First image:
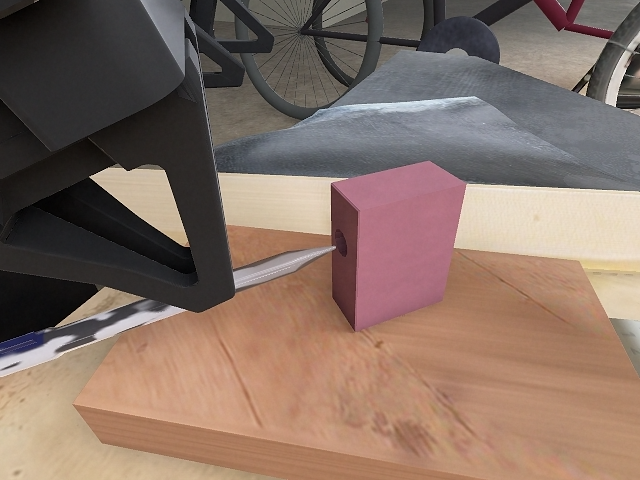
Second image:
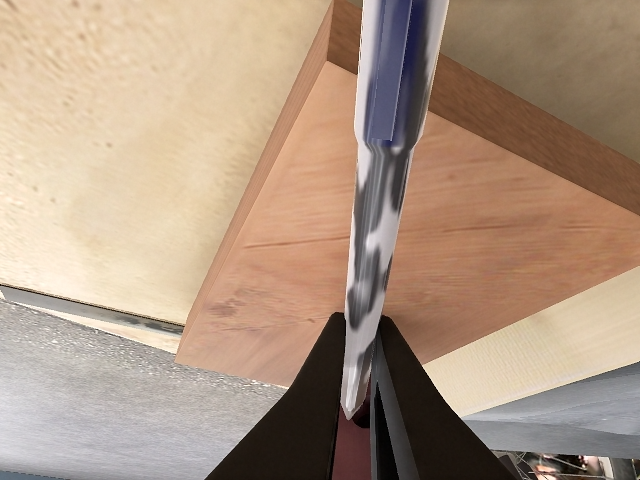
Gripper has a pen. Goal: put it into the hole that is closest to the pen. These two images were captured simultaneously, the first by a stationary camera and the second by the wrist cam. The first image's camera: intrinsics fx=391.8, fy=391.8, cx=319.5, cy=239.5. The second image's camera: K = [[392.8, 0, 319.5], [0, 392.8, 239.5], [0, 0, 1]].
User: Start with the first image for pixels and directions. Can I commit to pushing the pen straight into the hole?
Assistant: No. Tilt the pen's back end 3° toward the top of the picture and 14° nearer to the camera, pivoting on its leading end. Move the pen 6.3 mm further from the camera. Then push it straight in.
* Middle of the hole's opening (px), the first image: (341, 243)
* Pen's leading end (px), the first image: (335, 246)
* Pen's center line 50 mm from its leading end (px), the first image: (195, 294)
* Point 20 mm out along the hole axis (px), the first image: (289, 257)
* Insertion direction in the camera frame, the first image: [0.92, -0.25, 0.30]
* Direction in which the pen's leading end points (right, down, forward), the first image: [0.95, -0.32, 0.07]
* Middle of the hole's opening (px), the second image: (365, 411)
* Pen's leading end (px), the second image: (348, 418)
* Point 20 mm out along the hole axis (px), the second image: (362, 393)
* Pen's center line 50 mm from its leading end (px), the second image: (361, 323)
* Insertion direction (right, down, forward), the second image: [0.14, 0.61, 0.78]
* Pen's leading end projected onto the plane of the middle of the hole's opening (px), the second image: (349, 422)
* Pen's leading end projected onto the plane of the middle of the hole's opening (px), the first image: (347, 243)
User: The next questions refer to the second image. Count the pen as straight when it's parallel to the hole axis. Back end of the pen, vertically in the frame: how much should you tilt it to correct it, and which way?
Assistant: 11°, down
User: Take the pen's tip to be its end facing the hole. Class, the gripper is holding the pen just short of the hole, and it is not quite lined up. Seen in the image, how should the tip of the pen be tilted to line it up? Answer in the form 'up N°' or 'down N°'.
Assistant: up 11°
